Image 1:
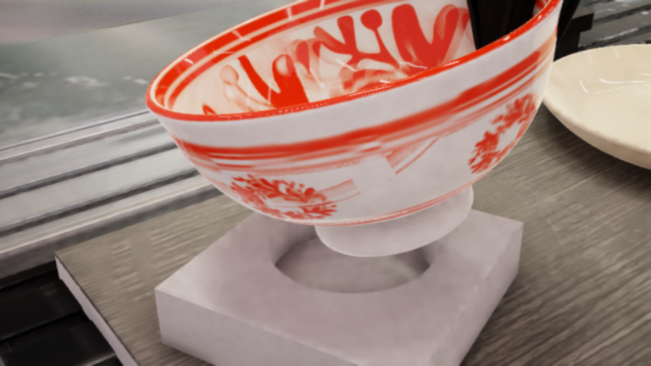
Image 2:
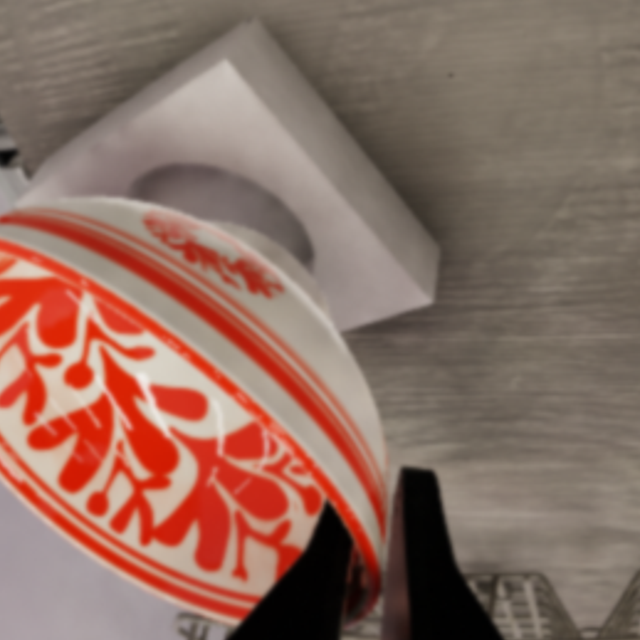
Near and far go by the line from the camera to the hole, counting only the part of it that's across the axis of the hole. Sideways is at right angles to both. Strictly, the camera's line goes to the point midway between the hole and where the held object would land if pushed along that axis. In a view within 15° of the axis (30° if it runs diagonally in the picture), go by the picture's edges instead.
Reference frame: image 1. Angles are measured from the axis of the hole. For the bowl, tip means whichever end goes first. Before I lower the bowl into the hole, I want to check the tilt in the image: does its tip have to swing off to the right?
No
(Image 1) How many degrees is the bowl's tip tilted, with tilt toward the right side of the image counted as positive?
15°
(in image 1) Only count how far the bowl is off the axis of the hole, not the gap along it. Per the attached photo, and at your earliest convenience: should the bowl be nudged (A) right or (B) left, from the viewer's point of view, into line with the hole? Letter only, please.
B
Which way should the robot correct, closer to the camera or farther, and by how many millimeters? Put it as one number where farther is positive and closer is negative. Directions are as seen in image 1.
+1 mm
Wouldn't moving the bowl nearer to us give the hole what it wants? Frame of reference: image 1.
No
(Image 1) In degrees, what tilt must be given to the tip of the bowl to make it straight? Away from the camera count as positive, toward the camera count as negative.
+2°
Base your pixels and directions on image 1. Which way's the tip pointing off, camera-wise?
Toward the camera.
